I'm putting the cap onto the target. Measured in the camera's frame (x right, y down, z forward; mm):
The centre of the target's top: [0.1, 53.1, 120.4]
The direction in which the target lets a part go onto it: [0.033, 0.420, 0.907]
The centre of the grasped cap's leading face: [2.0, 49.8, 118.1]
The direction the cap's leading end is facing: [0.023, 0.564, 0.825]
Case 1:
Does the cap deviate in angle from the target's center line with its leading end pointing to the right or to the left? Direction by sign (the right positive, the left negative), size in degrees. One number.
-1
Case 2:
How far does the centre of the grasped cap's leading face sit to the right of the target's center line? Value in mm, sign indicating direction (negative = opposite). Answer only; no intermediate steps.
2.1
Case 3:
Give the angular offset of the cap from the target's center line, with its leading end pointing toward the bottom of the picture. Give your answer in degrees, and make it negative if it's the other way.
10
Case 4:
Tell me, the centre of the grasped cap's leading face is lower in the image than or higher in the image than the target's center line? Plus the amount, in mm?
2.1 mm higher
